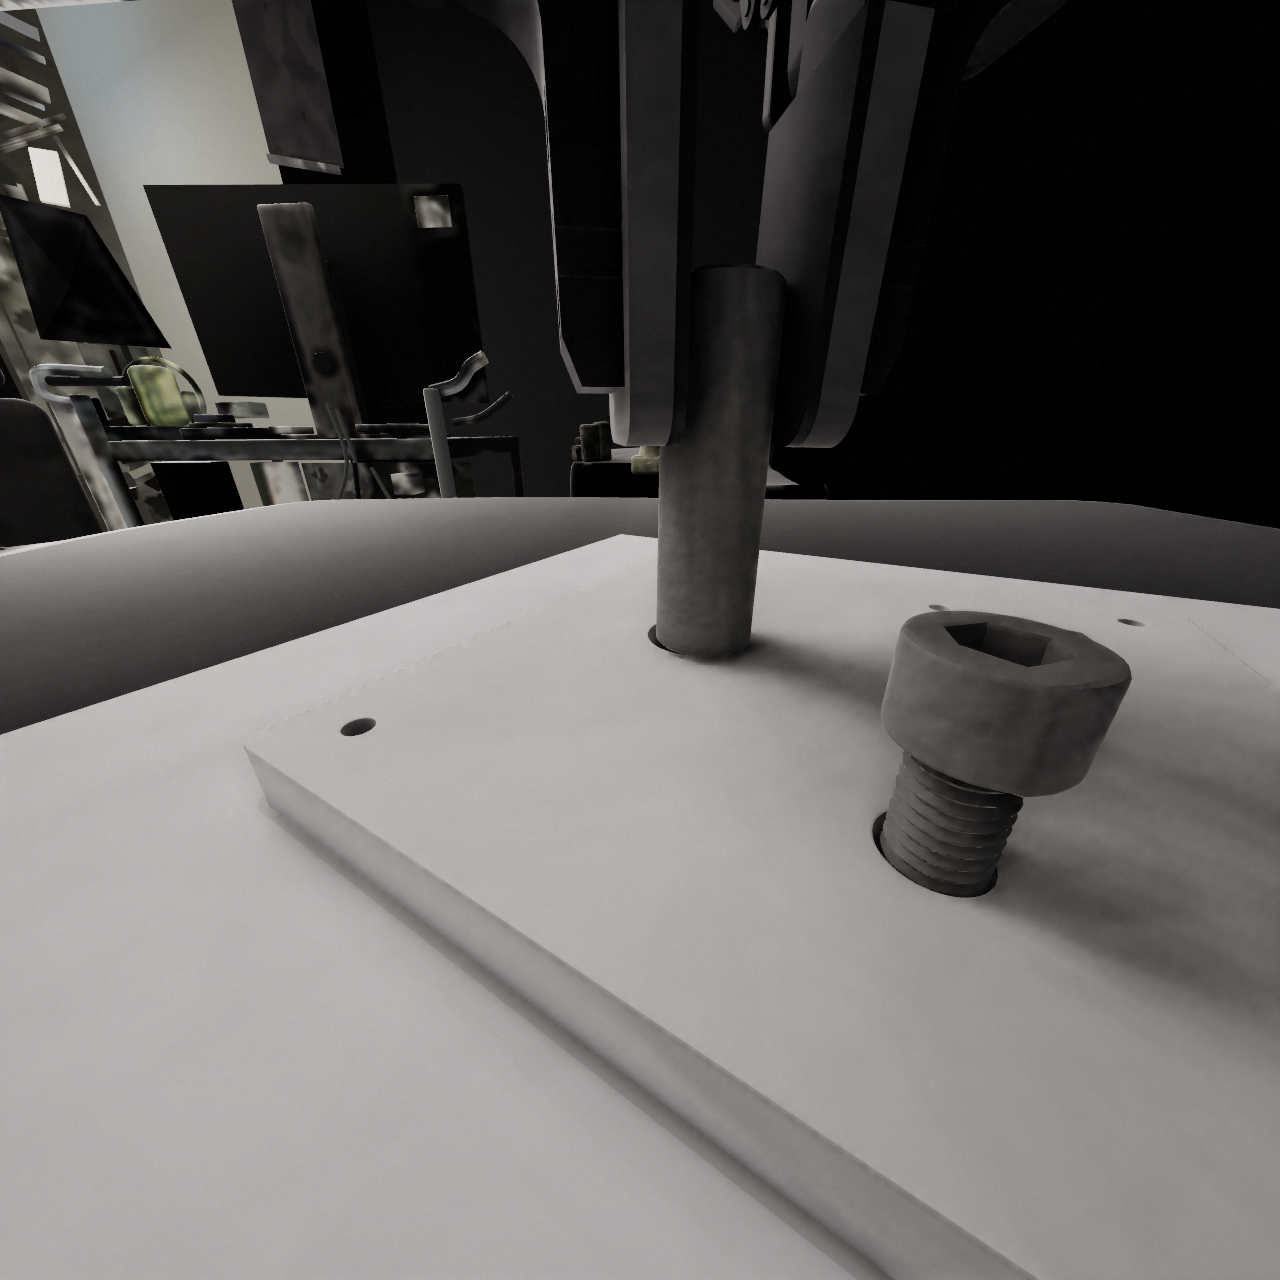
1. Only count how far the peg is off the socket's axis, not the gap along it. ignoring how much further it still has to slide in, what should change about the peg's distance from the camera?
make it farther
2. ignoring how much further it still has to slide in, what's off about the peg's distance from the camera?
it's too close
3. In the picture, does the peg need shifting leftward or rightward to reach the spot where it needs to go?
It needs shifting leftward.
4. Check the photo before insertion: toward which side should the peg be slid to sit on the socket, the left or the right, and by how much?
The left, 1 mm
